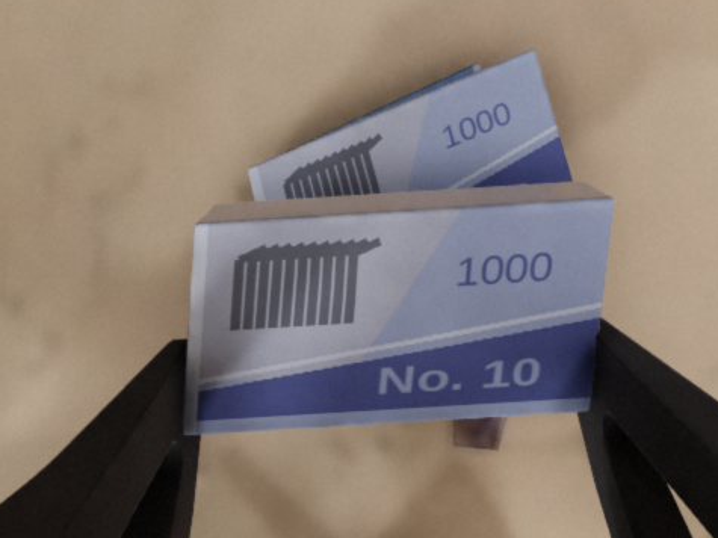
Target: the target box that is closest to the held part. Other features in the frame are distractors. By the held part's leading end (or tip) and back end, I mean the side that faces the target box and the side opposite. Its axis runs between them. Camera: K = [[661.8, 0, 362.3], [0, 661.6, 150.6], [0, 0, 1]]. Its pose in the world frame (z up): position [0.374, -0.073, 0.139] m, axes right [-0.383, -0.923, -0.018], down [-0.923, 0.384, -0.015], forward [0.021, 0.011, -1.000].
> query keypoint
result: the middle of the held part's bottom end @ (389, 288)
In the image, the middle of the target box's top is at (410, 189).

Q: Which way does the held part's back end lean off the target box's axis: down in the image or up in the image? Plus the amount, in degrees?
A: 9 degrees down
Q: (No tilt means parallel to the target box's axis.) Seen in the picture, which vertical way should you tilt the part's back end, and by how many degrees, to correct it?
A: Up, 9°
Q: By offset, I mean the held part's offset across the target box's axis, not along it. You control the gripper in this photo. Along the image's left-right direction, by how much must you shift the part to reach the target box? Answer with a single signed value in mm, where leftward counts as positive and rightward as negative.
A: -4.5 mm
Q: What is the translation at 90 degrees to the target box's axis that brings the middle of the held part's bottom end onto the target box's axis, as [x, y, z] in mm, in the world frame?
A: [12.4, -10.1, 0.0]
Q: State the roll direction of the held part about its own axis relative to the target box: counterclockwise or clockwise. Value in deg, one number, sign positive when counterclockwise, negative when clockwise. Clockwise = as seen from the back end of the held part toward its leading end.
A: -19
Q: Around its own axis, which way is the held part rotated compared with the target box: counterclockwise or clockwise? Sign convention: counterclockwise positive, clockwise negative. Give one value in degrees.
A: -19
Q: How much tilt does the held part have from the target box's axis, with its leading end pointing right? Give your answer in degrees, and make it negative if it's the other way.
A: -2
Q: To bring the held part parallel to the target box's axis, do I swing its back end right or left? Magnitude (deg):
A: 2 degrees left
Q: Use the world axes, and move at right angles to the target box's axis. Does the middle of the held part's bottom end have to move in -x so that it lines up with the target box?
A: no
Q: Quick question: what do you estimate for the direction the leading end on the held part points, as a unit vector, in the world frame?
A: [0.16, -0.03, -0.99]
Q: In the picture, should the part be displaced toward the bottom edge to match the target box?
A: No
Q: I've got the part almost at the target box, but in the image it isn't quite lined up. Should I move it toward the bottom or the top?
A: top
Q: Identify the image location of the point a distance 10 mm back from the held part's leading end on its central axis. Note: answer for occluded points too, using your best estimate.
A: (392, 312)
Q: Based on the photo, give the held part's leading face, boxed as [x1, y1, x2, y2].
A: [203, 180, 582, 392]
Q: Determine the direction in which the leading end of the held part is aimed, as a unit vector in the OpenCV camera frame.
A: [-0.01, -0.14, 0.99]
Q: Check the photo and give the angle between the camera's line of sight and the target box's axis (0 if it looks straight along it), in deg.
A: 4
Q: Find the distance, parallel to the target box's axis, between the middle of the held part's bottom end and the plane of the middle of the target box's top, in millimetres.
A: Unclear from nearly end-on: about 9 to 23 mm. A side view would settle it.
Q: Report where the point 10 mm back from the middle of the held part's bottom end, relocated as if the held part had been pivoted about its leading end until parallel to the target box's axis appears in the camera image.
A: (390, 301)
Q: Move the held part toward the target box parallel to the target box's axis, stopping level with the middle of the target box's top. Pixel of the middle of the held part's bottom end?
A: (386, 269)
